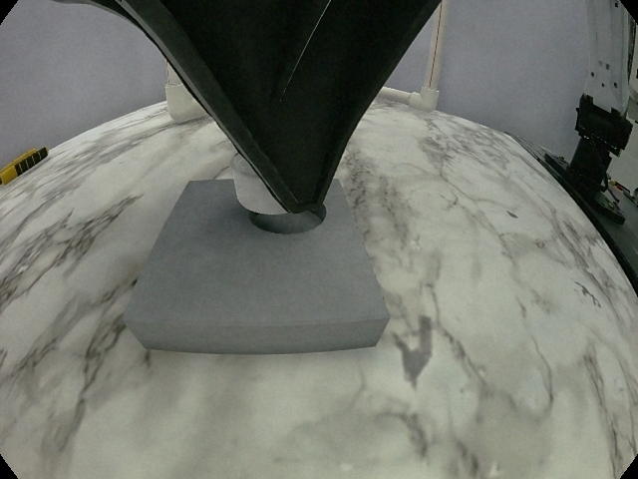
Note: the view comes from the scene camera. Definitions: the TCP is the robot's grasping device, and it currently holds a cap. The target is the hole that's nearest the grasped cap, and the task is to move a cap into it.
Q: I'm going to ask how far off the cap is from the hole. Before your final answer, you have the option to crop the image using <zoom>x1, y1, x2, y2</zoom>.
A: <zoom>170, 130, 340, 300</zoom>
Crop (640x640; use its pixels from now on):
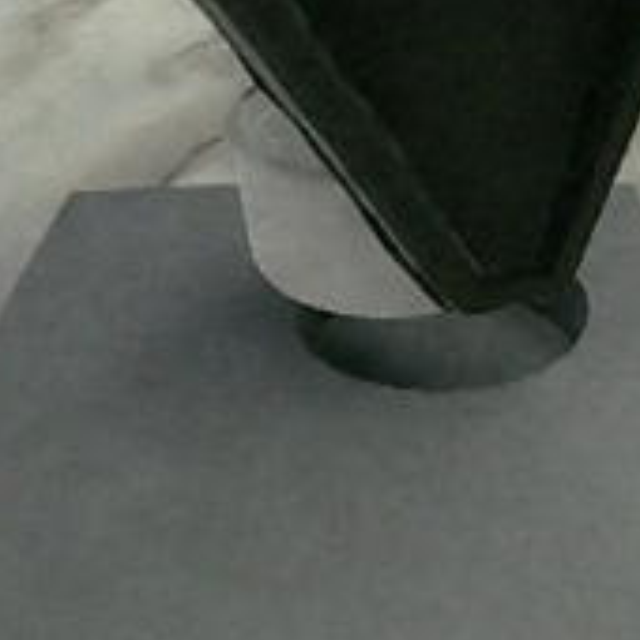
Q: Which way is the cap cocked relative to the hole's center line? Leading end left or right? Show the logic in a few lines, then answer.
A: Leading end at (402,235)
10 mm back along its center line: (396,145)
If it were straight, that would be at (402,144)
The difference has a component of 6.0 px left
At about 10.59 px/mm, that's 6.0 / 10.59 = 0.6 mm
Its rear end leans asin(0.6 / 10) = 3° that way, so its leading end points right
Answer: Right
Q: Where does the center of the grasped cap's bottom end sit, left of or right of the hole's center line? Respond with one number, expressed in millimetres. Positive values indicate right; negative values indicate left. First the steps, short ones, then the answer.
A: Leading end at (402,235), hole at (439,298)
Gap along the axis ≈ 8.9 mm
Pushed straight in, it lands at (403,308)
Its miss has a component of 36.6 px left
Scale that way ≈ 9.49 px/mm
Offset = 36.6 / 9.49 = 3.9 mm
Answer: -3.9
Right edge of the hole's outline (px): (588,298)
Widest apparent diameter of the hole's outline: 300 px
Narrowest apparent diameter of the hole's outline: 165 px
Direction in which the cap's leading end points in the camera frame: [-0.03, 0.74, 0.67]
